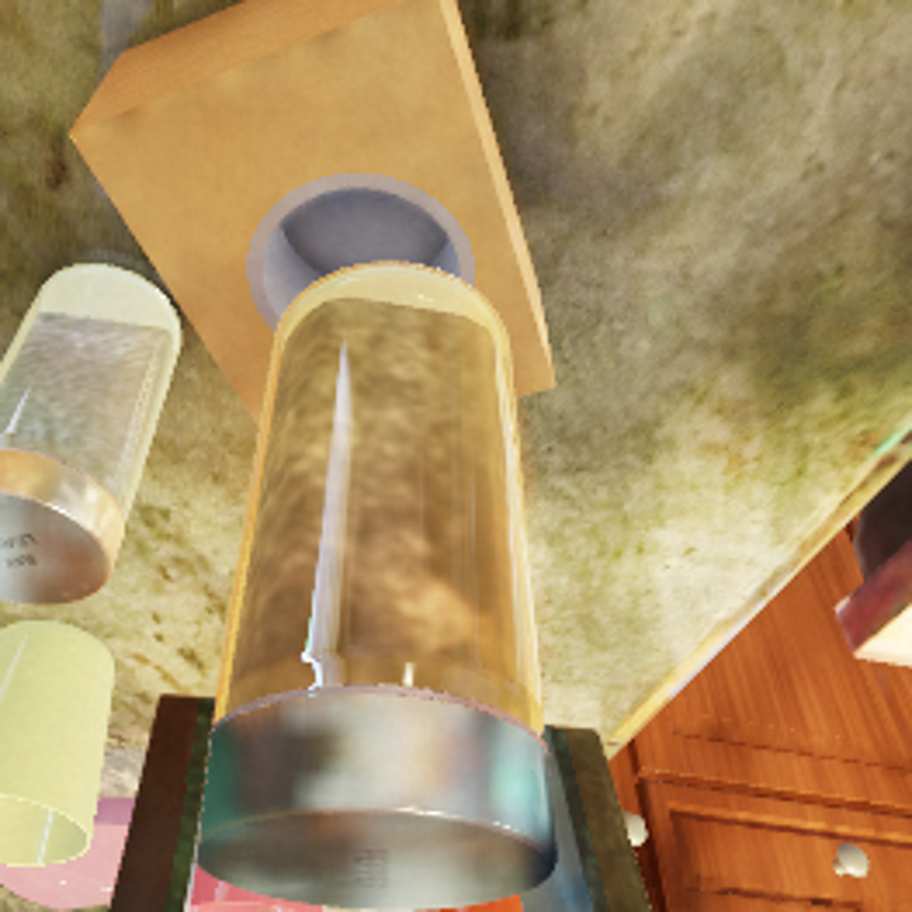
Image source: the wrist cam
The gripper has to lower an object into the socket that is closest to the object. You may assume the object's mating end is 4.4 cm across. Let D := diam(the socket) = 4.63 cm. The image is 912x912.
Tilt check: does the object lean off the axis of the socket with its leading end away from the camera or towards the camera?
Towards
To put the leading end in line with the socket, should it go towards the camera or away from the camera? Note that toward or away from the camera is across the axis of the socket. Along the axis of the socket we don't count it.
Away
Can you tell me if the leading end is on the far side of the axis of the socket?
No
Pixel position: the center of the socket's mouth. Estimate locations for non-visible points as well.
(360, 280)
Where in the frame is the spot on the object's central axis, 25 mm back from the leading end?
(388, 449)
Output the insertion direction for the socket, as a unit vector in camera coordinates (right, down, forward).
[0.03, -0.71, 0.70]
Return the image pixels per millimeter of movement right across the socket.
4.3
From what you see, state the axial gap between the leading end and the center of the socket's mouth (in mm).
42.0
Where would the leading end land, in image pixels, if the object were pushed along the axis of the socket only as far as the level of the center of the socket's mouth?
(395, 233)
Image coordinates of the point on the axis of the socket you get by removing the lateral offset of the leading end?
(351, 398)
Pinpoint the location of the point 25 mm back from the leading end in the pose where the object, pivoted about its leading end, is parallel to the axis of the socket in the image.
(388, 441)
